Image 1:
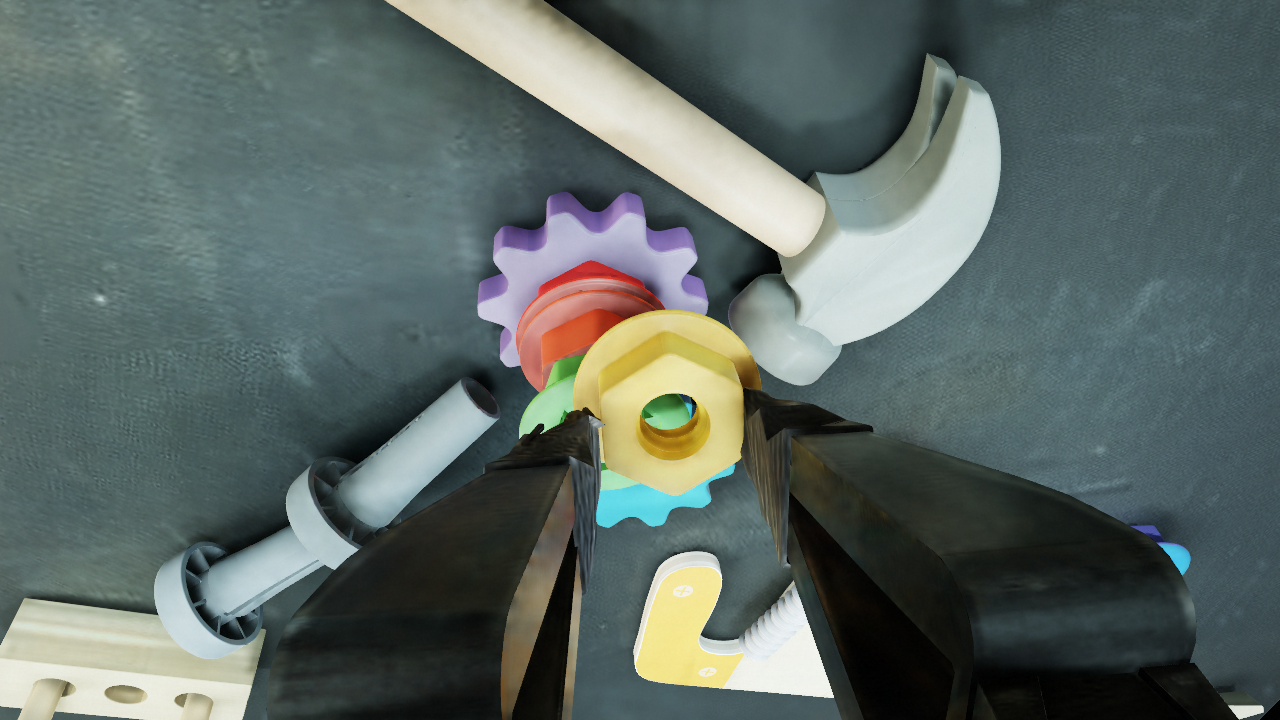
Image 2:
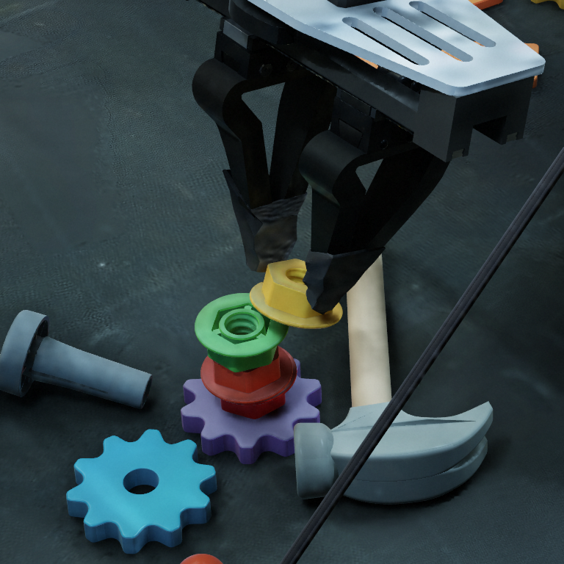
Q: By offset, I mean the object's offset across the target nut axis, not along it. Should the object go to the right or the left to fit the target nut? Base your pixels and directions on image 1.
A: It should go to the left.
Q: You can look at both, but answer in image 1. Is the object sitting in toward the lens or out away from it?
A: in
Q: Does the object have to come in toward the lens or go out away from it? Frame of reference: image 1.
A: out
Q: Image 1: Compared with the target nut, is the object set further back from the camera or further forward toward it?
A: Further forward
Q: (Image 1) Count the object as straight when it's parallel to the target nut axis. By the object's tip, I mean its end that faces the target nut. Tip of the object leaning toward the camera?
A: No
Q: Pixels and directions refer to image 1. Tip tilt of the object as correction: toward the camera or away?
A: As correction, the tip should be tilted 19° toward the camera.
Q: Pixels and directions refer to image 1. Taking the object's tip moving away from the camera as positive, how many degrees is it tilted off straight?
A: 19°
